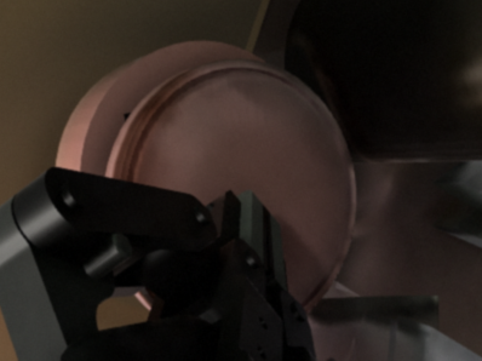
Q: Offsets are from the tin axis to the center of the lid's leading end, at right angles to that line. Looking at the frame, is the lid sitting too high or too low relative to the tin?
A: Too low

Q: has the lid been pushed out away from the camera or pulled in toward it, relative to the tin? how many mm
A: pushed out away from the camera, 7 mm

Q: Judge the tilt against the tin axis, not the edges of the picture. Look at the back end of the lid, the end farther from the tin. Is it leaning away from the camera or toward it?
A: Away

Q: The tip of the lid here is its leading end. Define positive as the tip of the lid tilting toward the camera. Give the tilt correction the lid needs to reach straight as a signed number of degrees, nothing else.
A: -2
